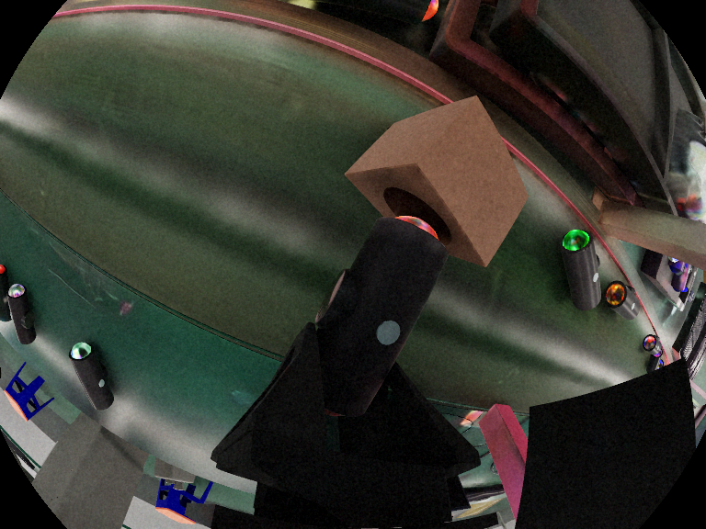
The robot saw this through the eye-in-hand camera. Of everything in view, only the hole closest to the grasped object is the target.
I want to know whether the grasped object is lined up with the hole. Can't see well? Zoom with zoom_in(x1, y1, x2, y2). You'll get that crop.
zoom_in(180, 90, 540, 450)
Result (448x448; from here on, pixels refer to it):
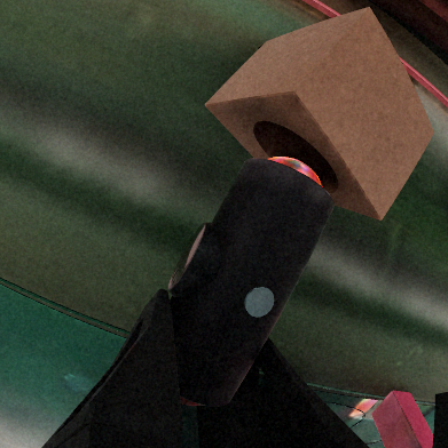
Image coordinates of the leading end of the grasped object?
(299, 164)
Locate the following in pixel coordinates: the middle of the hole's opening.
(294, 158)
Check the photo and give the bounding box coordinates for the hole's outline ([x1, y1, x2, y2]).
[253, 120, 338, 193]
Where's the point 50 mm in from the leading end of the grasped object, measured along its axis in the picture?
(247, 265)
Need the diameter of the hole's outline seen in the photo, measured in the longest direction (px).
105 px
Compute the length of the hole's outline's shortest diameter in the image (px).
37 px
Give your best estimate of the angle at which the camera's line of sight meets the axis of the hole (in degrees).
69°
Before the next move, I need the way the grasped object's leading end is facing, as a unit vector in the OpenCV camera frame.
[0.47, -0.88, 0.10]
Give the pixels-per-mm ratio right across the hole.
2.2
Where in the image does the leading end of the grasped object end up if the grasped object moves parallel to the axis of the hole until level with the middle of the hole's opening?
(301, 160)
